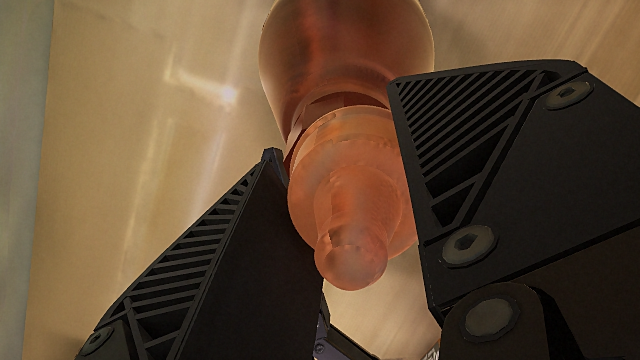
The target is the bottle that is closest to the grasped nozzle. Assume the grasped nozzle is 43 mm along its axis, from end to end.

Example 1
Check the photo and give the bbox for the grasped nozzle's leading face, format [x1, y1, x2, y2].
[291, 104, 434, 237]
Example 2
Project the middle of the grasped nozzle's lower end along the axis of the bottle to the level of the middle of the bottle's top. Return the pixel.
[361, 168]
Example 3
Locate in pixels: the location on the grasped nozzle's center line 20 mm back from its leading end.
[358, 211]
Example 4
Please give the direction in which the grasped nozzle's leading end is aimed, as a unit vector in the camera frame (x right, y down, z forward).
[0.11, -0.37, 0.92]
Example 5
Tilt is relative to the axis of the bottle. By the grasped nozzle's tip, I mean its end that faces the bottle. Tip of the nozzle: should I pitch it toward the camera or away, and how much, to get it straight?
Toward, 9°
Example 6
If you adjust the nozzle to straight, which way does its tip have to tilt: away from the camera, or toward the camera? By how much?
Toward the camera, 9 degrees
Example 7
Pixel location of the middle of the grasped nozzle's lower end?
[362, 174]
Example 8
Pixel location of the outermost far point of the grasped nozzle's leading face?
[361, 237]
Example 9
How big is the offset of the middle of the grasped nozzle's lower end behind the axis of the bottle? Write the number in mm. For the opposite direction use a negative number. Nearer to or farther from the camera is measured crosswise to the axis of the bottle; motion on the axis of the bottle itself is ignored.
0
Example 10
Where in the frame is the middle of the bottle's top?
[336, 168]
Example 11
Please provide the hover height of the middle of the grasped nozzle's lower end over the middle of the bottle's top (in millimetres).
3
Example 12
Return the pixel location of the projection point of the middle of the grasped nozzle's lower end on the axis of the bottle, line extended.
[336, 174]
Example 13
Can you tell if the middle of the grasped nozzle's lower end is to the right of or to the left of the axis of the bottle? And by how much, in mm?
6 mm right
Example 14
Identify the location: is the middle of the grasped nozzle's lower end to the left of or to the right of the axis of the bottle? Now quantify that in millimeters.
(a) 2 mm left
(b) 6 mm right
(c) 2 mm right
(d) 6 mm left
b
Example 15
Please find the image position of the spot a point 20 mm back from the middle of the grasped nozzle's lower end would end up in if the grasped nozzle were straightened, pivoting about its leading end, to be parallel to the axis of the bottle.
[364, 224]
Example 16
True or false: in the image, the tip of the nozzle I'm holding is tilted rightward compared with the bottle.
True
